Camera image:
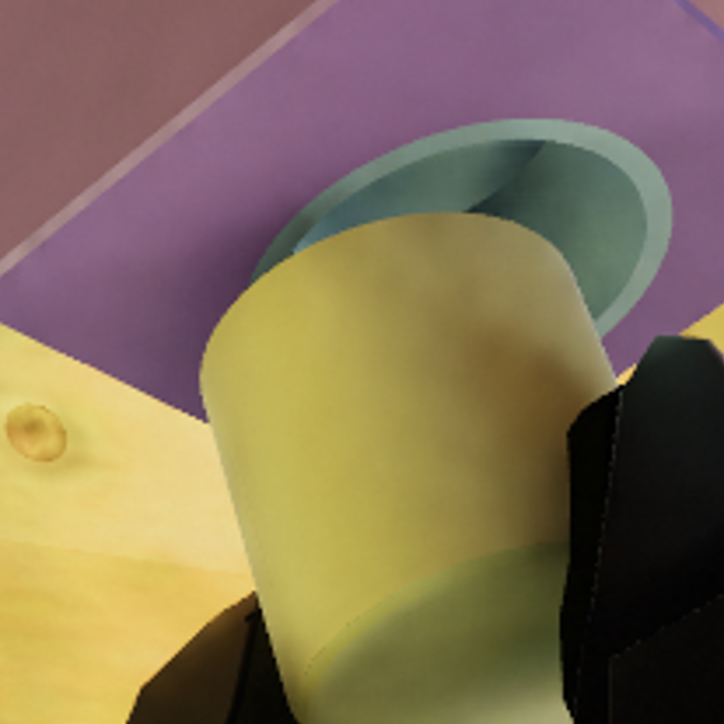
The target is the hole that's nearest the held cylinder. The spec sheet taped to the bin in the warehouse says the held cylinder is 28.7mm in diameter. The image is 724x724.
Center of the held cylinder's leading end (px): (390, 346)
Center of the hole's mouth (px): (459, 278)
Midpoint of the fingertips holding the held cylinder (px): (493, 586)
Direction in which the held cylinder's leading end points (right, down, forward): [-0.23, -0.77, 0.60]
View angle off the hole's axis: 54°
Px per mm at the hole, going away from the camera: 7.9
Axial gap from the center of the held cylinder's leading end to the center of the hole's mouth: 5.0 mm
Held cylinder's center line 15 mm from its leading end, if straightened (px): (450, 509)
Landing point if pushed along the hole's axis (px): (371, 295)

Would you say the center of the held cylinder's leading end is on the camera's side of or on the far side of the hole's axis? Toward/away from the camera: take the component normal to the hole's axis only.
Camera's side

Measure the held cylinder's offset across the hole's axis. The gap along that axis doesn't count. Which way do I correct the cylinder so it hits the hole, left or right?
right

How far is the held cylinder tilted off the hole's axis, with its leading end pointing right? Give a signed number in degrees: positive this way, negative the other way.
1
